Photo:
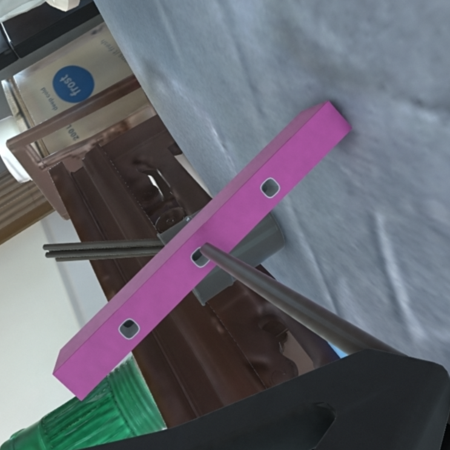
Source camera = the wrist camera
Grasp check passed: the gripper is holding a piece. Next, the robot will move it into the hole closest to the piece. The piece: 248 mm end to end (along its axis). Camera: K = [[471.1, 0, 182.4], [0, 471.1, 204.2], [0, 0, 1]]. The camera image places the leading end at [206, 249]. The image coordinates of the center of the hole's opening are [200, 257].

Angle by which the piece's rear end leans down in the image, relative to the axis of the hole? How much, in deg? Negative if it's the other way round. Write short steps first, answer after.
Leading end at [206, 249]
50 mm back along its center line: [238, 269]
If it were straight, that would be at [236, 268]
The difference has a component of 1.0 px down in the image
At about 2.96 px/mm, that's 1.0 / 2.96 = 0.3 mm
Its rear end leans asin(0.3 / 50) = 0° that way
Final answer: 0
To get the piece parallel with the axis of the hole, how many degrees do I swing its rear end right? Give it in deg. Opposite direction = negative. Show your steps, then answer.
Leading end at [206, 249]
50 mm back along its center line: [238, 269]
If it were straight, that would be at [236, 268]
The difference has a component of 2.8 px right
At about 2.89 px/mm, that's 2.8 / 2.89 = 1.0 mm
Its rear end leans asin(1.0 / 50) = 1° that way, so its leading end points left
Final answer: -1
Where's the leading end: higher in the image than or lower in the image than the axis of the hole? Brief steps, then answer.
Leading end at [206, 249], hole at [200, 257]
Gap along the axis ≈ 8.1 mm
Pushed straight in, it lands at [203, 247]
Its miss has a component of 9.9 px up in the image
Scale that way ≈ 2.17 px/mm
Offset = 9.9 / 2.17 = 4.6 mm
Final answer: Higher
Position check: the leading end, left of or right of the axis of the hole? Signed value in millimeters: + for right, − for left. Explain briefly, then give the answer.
Leading end at [206, 249], hole at [200, 257]
Gap along the axis ≈ 8.1 mm
Pushed straight in, it lands at [203, 247]
Its miss has a component of 2.1 px right
Scale that way ≈ 2.15 px/mm
Offset = 2.1 / 2.15 = 1.0 mm
Final answer: 1.0
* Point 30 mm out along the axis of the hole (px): [215, 268]
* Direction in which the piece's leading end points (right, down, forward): [-0.17, -0.04, 0.98]
